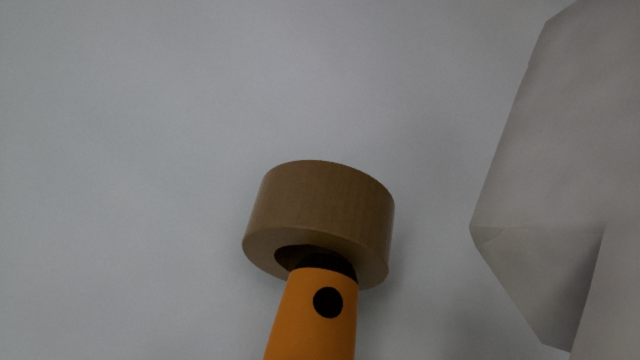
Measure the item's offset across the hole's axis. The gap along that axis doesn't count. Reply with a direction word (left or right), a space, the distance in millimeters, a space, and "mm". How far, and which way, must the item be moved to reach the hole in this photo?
left 5 mm

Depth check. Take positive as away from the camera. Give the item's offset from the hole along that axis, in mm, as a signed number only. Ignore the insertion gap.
-6

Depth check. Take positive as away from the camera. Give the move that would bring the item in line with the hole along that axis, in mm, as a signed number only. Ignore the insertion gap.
+6

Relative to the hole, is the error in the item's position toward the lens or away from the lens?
Toward the lens
